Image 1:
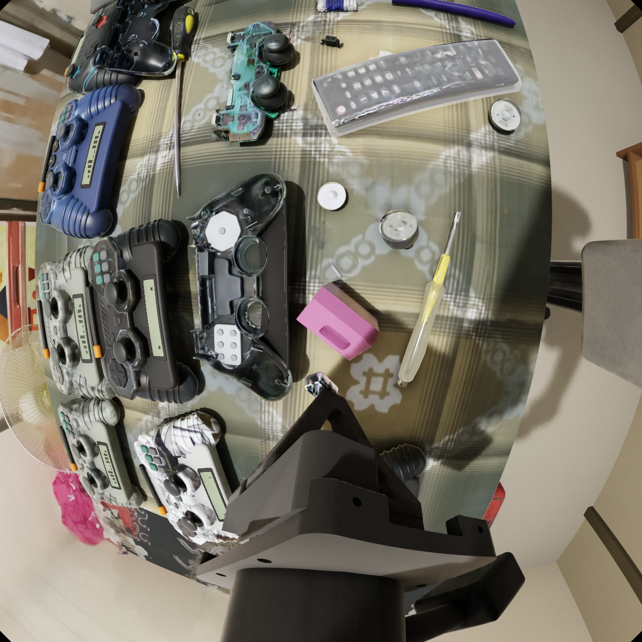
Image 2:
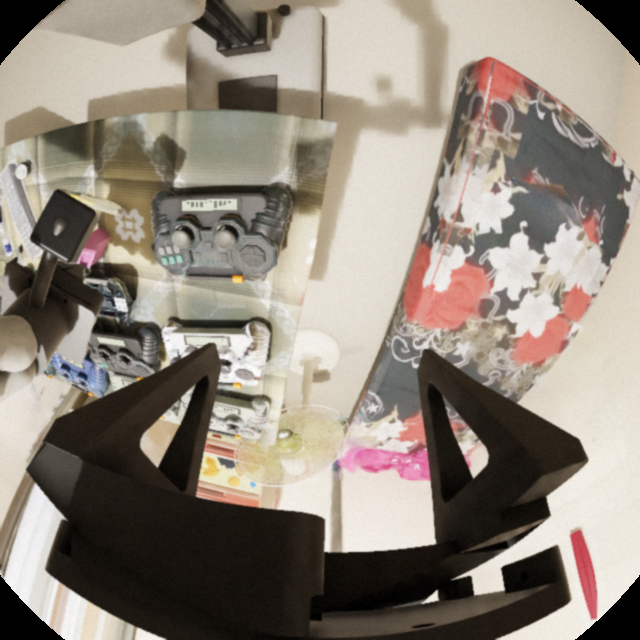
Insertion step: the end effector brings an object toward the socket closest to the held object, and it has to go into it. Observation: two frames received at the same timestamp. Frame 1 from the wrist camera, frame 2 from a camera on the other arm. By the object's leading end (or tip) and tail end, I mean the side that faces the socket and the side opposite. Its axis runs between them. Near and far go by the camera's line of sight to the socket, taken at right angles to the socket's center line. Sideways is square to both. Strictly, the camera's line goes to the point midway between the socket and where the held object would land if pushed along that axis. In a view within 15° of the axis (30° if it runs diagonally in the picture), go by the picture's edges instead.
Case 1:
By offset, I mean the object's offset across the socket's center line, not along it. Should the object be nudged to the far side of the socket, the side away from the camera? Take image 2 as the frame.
Yes
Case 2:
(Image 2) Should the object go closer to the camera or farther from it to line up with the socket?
Farther
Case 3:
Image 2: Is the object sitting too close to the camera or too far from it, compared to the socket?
Too close
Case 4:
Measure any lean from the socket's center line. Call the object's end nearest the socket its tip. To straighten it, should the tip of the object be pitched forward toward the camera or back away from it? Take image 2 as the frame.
The tip should be pitched forward toward the camera.
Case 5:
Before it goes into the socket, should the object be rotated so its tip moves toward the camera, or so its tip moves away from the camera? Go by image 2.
It should be rotated so its tip moves toward the camera.
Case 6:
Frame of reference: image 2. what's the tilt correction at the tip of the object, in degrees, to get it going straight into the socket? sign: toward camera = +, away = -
+24°
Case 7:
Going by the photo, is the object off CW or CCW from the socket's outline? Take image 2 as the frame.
It's off 27° CW.
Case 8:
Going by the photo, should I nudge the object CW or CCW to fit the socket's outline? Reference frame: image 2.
Nudge it 27° CCW.
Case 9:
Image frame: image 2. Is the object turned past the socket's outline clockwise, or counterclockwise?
clockwise
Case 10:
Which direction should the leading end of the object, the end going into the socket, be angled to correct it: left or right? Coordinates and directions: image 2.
left
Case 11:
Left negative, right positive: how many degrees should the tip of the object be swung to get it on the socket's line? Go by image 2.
-13°
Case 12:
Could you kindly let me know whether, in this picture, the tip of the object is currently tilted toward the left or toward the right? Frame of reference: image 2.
The tip is tilted toward the right.
